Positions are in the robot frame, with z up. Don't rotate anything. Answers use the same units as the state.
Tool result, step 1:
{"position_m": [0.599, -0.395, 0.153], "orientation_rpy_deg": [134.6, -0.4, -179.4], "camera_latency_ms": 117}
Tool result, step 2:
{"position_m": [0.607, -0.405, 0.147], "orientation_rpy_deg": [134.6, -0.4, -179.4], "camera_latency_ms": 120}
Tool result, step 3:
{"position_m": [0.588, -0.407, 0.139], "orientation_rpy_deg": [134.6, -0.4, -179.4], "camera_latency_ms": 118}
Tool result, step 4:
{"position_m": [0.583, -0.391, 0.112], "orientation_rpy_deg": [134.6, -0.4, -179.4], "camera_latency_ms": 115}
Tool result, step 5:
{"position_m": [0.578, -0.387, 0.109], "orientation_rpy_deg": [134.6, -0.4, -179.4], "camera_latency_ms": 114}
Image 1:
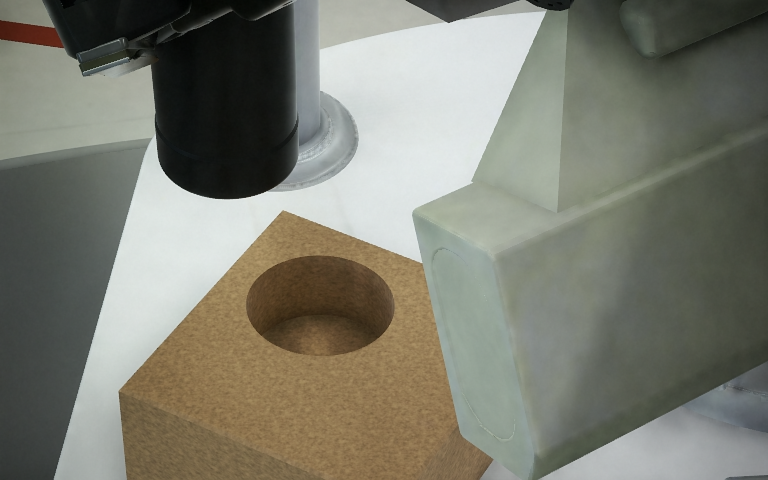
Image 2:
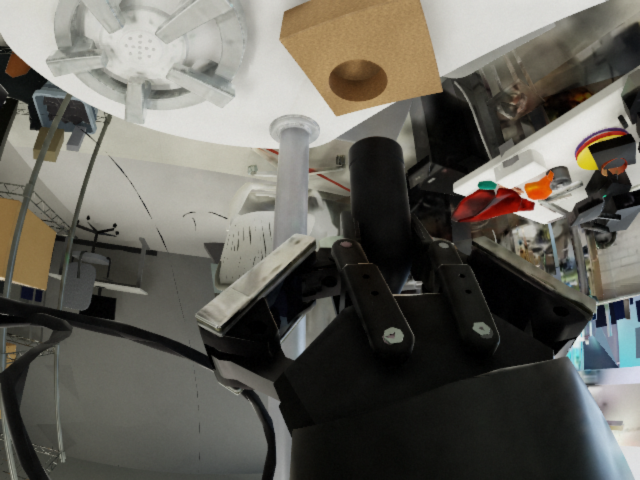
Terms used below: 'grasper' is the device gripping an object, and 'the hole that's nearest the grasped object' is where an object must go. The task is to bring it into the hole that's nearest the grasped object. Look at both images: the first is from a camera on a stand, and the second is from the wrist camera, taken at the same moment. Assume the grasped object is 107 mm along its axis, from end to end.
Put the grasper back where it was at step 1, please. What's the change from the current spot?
[0.021, -0.008, 0.044]

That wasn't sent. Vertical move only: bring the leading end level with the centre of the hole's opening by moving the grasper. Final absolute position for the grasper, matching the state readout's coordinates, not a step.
[0.578, -0.387, 0.074]
